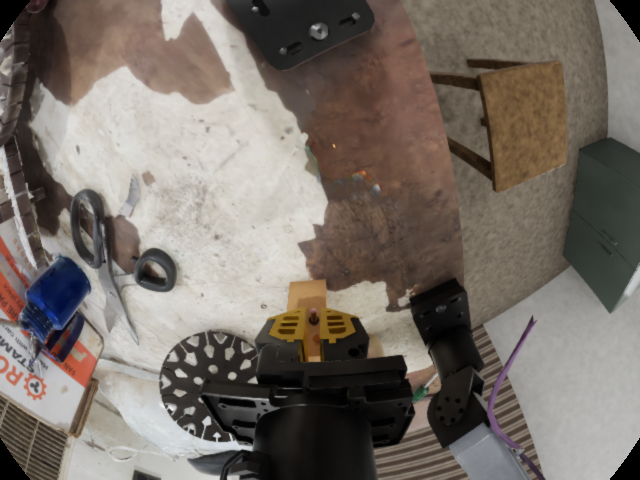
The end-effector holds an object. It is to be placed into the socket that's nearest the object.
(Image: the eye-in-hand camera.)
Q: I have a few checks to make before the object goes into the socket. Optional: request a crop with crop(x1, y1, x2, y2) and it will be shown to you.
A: crop(260, 270, 360, 370)
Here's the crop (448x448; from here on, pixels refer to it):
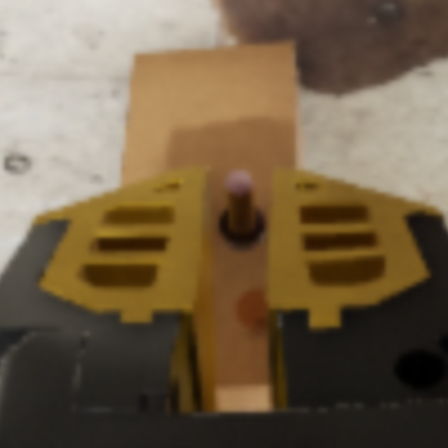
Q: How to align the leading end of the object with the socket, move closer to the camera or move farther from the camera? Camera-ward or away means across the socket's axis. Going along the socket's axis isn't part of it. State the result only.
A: Closer
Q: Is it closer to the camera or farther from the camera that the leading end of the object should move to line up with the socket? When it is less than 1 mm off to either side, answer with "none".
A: Closer
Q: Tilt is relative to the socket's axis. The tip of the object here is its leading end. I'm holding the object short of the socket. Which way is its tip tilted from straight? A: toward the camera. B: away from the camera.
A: B
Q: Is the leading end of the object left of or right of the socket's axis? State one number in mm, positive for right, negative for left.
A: -0.1
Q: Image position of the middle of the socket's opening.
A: (259, 309)
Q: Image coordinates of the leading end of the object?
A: (242, 231)
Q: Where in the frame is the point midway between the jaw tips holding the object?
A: (241, 201)
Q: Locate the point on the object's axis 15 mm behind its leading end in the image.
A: (238, 191)
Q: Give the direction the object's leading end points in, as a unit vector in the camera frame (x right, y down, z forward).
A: [0.02, 0.69, 0.72]
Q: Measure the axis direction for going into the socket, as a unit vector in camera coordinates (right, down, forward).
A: [0.10, 0.80, 0.59]
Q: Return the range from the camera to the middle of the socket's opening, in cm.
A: 22.4 cm
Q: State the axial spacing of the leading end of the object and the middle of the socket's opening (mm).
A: 22.2 mm
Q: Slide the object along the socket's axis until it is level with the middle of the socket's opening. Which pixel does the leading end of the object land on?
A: (256, 297)
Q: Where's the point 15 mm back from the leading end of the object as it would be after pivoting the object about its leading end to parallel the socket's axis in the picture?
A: (232, 179)
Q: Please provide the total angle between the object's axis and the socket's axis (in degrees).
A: 10.9°
